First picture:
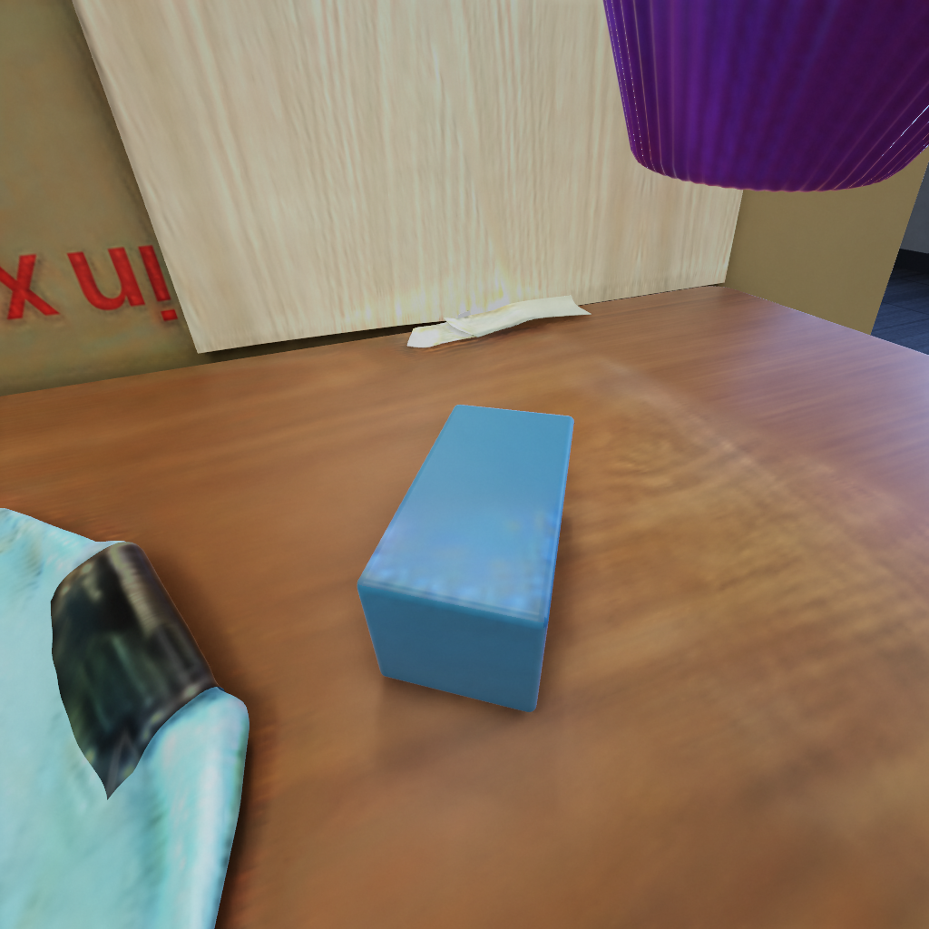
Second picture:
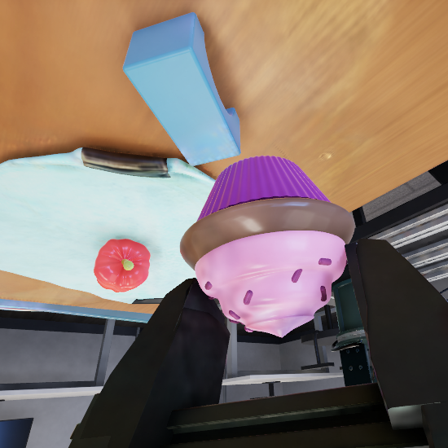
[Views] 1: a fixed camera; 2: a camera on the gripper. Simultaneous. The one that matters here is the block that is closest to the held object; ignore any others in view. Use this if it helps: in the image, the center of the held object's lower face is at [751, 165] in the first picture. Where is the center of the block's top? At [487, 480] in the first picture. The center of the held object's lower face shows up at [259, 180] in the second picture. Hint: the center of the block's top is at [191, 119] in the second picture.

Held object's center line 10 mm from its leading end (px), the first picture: [789, 60]
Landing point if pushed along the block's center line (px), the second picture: [252, 87]
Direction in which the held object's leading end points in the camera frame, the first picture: [0.02, 0.72, 0.70]
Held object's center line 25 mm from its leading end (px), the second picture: [268, 247]
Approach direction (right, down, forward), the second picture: [-0.08, -0.87, 0.48]
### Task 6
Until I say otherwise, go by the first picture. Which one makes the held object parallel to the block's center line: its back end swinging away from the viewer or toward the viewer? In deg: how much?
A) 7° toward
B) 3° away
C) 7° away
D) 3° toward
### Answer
C
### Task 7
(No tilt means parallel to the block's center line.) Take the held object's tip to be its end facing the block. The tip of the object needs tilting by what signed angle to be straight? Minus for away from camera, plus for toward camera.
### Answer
+7°
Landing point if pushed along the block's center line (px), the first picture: [658, 479]
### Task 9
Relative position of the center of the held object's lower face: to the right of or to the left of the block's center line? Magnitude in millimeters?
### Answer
32.6 mm right
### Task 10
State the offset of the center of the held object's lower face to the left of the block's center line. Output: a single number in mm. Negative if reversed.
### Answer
-32.6
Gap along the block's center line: 51.7 mm
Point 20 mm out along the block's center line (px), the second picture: [188, 150]
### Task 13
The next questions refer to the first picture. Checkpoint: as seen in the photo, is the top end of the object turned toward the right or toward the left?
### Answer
right
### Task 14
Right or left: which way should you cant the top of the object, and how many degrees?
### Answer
Left, 2 degrees
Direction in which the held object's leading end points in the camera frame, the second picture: [-0.14, -0.91, 0.38]
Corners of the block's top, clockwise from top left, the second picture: [120, 69], [191, 47], [241, 155], [191, 167]
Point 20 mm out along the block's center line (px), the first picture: [488, 390]
